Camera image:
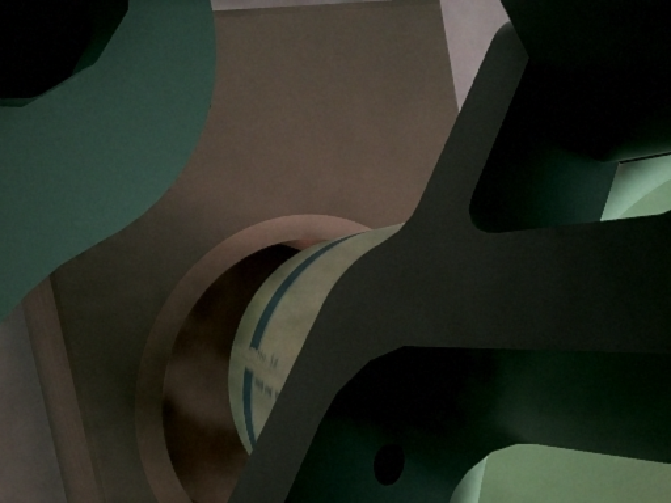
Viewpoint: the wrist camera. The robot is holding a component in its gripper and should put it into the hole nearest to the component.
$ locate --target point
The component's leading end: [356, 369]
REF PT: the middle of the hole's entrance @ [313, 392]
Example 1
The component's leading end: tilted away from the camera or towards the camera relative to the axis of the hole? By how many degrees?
3° away
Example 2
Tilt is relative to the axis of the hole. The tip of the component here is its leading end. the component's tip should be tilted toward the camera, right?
yes
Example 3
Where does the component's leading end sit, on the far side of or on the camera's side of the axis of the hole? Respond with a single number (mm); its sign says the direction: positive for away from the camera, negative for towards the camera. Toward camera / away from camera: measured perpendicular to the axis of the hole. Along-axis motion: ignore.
6.4
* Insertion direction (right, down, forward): [-0.49, 0.01, 0.87]
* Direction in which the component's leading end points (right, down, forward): [-0.44, -0.02, 0.90]
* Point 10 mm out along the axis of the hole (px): [339, 401]
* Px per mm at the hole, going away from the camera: 4.6
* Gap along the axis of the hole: 2.4 mm
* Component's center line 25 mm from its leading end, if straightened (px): [435, 389]
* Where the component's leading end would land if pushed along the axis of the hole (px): [350, 368]
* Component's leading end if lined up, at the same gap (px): [319, 394]
